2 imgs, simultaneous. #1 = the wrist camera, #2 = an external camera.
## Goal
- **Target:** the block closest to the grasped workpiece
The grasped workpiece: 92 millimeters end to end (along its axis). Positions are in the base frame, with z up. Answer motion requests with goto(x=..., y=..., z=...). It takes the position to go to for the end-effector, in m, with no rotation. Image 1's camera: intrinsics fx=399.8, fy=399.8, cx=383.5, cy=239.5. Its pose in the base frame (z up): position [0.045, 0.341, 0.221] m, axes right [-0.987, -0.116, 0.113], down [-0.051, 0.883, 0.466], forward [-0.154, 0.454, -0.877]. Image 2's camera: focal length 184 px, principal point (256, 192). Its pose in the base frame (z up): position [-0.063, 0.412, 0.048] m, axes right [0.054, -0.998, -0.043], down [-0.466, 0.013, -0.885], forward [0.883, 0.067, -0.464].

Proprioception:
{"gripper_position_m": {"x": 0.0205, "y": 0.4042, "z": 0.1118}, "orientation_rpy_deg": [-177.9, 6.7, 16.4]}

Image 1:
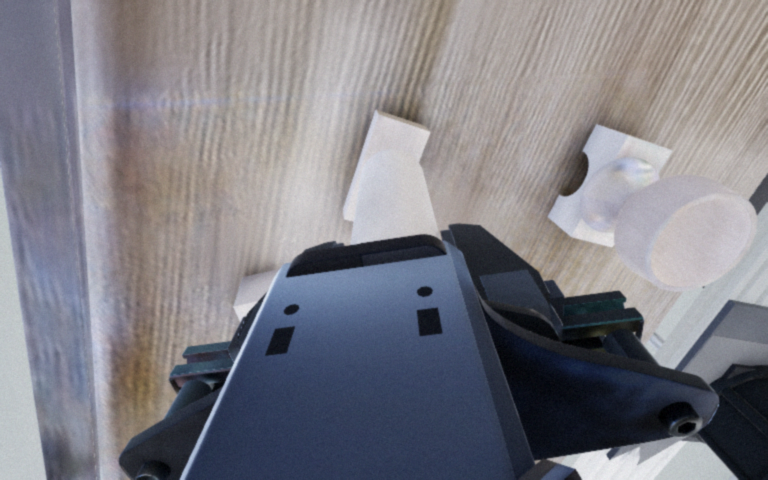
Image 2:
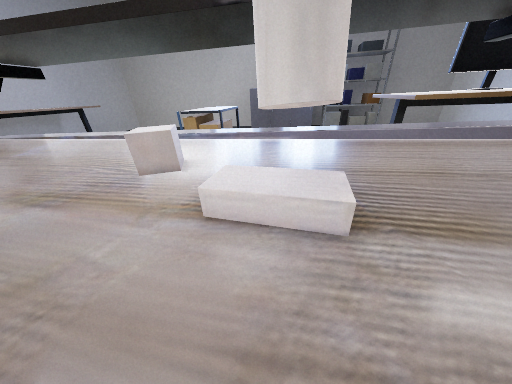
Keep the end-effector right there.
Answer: goto(x=0.0205, y=0.4042, z=0.1118)
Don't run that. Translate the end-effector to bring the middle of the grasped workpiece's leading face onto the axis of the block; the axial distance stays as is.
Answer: goto(x=0.0192, y=0.4128, z=0.1118)
